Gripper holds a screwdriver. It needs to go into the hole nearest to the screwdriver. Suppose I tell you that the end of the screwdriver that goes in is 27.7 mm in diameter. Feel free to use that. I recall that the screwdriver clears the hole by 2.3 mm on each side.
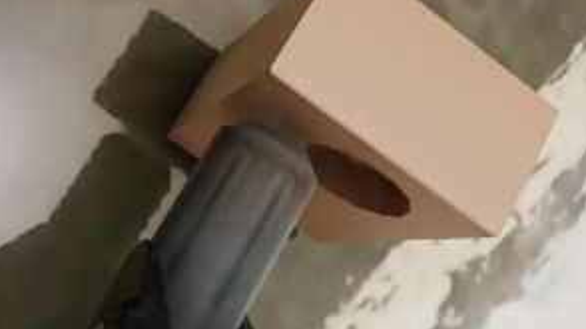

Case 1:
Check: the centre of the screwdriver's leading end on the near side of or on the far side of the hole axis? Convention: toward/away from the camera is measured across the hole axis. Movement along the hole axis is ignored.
near side

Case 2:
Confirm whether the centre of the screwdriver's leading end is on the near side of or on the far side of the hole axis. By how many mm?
near side, 4.0 mm

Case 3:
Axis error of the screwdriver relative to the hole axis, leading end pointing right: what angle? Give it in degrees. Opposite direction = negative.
0
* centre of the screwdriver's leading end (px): (275, 143)
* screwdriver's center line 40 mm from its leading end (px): (189, 284)
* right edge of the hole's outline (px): (408, 214)
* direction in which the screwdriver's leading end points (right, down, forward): [0.52, -0.81, 0.26]
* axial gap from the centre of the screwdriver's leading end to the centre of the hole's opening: 2.6 mm
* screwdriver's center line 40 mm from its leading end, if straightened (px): (189, 285)
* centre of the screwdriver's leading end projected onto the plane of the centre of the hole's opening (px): (280, 135)
